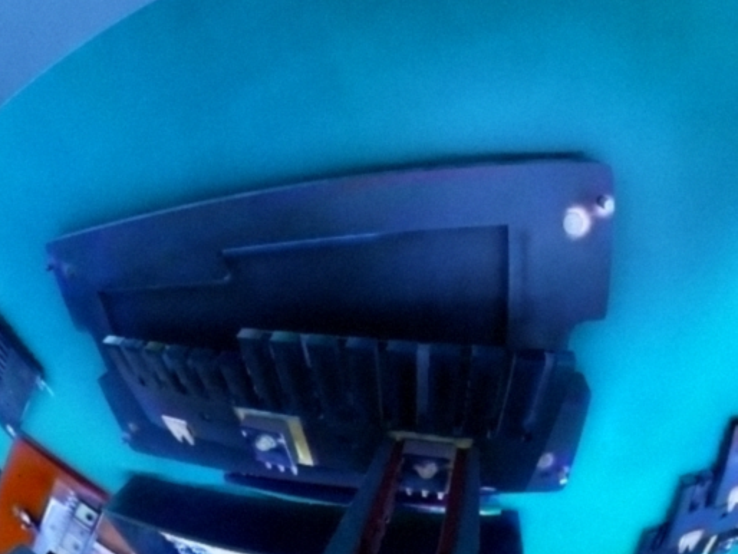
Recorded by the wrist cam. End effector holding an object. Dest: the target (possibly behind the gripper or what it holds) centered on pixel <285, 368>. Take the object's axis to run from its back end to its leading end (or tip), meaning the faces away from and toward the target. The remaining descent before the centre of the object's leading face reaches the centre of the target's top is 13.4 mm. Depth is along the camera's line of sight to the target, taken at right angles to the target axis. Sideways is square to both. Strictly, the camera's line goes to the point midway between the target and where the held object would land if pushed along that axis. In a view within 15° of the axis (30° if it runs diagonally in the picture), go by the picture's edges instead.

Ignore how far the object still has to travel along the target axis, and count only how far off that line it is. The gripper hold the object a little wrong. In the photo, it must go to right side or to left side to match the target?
Left side
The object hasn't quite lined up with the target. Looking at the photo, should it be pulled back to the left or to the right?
It should be pulled back to the left.
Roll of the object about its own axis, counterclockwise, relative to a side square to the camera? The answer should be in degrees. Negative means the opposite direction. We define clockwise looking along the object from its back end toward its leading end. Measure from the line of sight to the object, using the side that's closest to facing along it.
26
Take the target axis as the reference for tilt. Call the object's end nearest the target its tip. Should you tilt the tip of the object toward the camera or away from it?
away
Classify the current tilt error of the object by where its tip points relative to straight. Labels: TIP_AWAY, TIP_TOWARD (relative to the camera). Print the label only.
TIP_TOWARD
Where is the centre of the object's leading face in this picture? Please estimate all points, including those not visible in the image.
x=301, y=408
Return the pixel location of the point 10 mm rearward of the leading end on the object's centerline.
x=290, y=432
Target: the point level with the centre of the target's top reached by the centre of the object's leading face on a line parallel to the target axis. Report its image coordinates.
x=313, y=384
